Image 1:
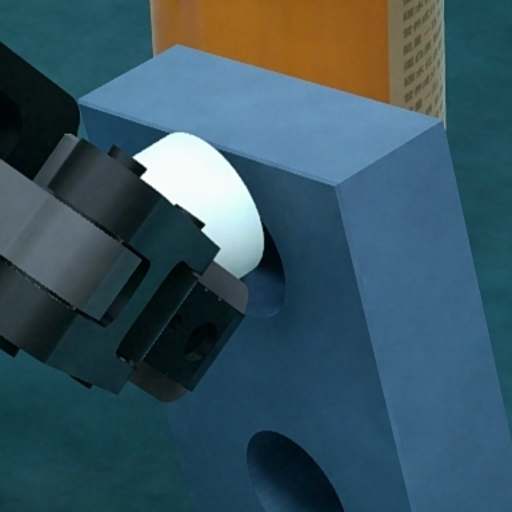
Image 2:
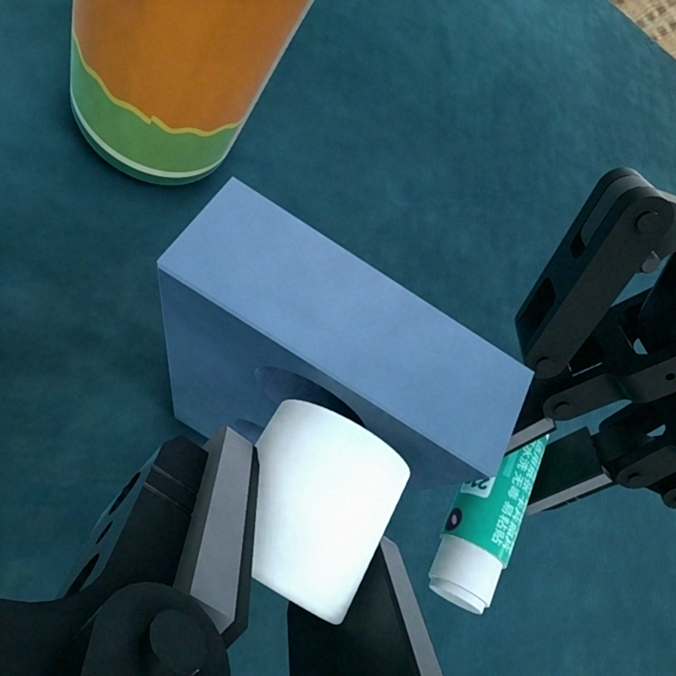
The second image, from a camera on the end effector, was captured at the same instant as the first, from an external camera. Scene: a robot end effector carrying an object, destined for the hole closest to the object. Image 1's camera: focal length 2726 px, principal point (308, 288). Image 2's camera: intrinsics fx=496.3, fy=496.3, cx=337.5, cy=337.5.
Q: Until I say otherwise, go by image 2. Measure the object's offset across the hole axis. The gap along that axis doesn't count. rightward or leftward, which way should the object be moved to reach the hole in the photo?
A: leftward

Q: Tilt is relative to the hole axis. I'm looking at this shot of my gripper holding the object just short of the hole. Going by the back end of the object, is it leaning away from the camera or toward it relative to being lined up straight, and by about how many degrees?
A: Away from the camera, 1.6°

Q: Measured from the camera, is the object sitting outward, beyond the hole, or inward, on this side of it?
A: Inward
